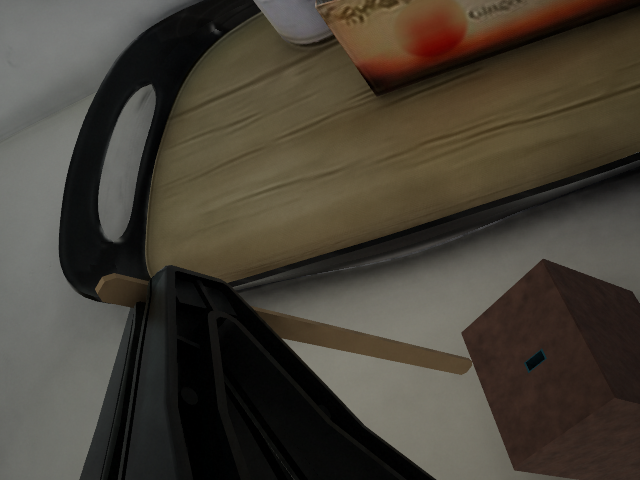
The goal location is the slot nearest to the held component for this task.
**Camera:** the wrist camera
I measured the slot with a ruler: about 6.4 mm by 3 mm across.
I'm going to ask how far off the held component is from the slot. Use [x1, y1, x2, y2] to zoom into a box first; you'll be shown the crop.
[380, 230, 630, 480]
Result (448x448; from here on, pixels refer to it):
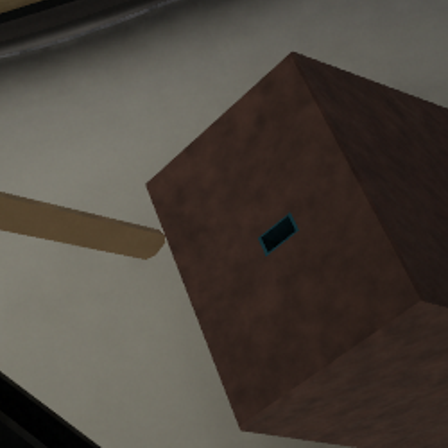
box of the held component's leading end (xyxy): [145, 230, 170, 261]
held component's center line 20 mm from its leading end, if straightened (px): (53, 221)
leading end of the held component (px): (157, 245)
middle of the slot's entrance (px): (278, 234)

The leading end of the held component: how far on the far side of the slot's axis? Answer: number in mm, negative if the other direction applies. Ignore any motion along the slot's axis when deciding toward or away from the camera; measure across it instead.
-3.9

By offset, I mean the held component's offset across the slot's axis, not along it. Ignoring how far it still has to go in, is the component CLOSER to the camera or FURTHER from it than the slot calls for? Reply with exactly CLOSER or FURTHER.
CLOSER
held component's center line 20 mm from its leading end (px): (81, 228)

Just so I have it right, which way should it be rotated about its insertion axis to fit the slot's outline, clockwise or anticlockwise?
Clockwise
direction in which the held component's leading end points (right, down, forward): [0.67, 0.24, 0.70]
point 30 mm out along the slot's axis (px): (142, 198)

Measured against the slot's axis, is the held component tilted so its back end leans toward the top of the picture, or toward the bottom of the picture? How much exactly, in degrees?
0.1° down

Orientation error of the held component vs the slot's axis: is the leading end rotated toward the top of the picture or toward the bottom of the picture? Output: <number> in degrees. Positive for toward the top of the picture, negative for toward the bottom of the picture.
0.1

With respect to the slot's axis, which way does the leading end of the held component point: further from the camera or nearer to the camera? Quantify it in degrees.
15.6° further

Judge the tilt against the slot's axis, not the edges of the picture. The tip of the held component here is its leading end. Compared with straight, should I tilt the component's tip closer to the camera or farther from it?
Closer to the camera.
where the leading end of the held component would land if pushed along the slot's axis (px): (288, 277)
